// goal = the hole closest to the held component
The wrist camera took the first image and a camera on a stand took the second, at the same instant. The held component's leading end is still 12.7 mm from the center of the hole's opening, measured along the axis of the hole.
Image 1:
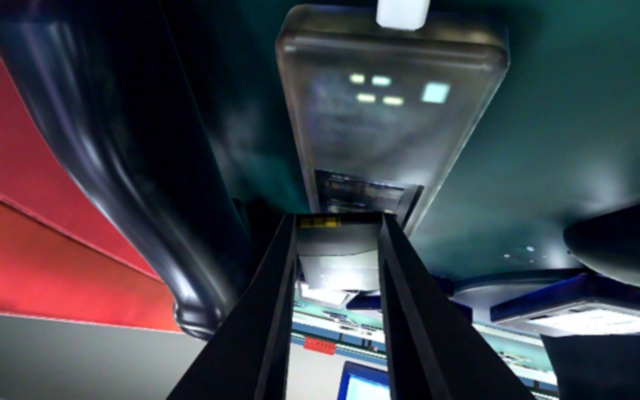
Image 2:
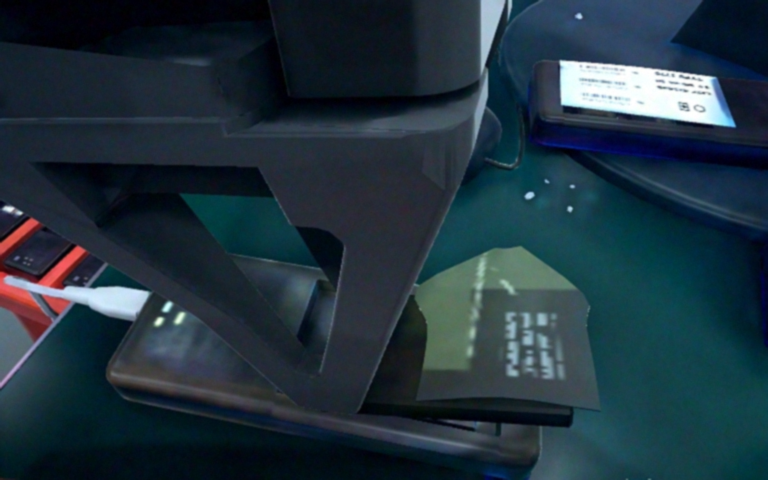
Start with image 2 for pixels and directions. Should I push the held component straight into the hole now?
No. Tilt the held component's rear end 11 deg to the right and 12 deg toward the viewer, pivoting on its leading end. Shift the held component 12 mm to the left and 8 mm away from the viewer. Then slide it straight in.
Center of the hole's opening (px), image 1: (362, 213)
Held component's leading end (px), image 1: (338, 248)
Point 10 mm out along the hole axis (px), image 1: (358, 235)
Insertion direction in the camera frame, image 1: [0.22, -0.87, 0.43]
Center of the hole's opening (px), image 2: (398, 349)
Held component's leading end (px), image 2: (445, 359)
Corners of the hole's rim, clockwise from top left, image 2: (316, 278), (507, 310), (501, 438), (275, 393)
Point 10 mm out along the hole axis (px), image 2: (400, 329)
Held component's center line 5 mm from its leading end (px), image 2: (443, 344)
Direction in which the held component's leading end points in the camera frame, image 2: [0.14, 0.82, 0.56]
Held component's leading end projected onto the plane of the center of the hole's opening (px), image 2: (440, 383)
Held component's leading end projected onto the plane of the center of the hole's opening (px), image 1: (344, 221)
